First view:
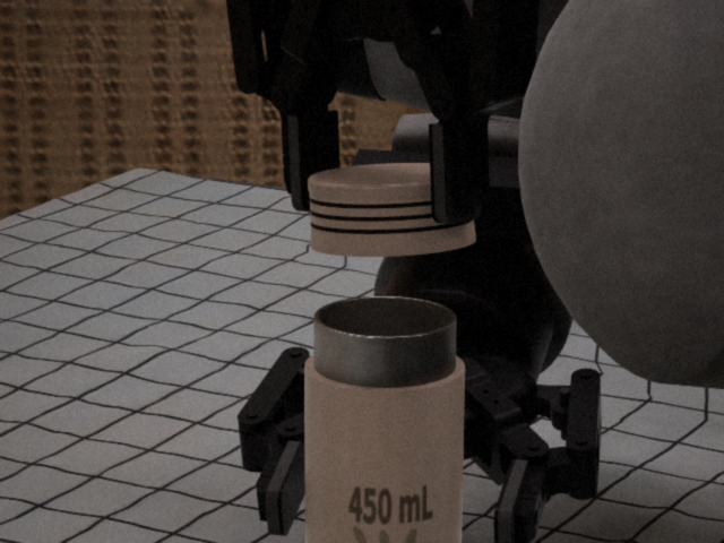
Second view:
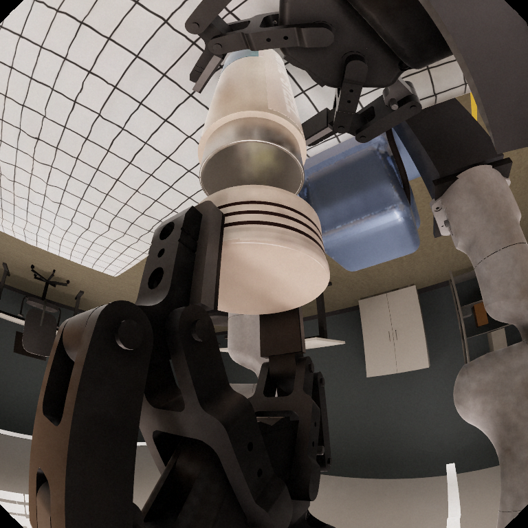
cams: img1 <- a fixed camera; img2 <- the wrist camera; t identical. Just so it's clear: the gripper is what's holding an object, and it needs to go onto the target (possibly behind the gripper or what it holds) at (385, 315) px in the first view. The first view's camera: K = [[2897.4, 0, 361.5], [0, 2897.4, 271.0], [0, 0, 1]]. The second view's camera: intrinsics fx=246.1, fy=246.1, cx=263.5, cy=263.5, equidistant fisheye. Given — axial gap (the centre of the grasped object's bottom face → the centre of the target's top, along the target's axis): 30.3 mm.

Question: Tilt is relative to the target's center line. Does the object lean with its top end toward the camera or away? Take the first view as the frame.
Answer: away
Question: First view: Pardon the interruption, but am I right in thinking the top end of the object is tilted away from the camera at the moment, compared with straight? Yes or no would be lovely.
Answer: Yes
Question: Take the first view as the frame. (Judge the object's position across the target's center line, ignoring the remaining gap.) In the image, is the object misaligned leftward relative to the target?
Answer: No
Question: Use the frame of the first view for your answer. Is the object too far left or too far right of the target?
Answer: right
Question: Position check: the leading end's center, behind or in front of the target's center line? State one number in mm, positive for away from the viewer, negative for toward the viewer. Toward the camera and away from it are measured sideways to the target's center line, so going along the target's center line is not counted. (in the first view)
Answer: -4.9
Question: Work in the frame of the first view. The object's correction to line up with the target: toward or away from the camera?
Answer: Away
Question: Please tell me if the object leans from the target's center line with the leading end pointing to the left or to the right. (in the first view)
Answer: Right
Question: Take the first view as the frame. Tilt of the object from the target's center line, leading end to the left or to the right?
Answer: Right
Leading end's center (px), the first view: (393, 243)
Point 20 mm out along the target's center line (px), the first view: (385, 265)
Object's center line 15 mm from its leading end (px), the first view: (391, 204)
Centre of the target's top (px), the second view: (251, 182)
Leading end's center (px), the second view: (253, 237)
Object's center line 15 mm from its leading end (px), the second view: (253, 264)
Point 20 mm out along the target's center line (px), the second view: (251, 212)
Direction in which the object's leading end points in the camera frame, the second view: [-0.02, -0.84, 0.54]
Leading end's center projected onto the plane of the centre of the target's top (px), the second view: (253, 189)
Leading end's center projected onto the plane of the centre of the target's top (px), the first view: (392, 319)
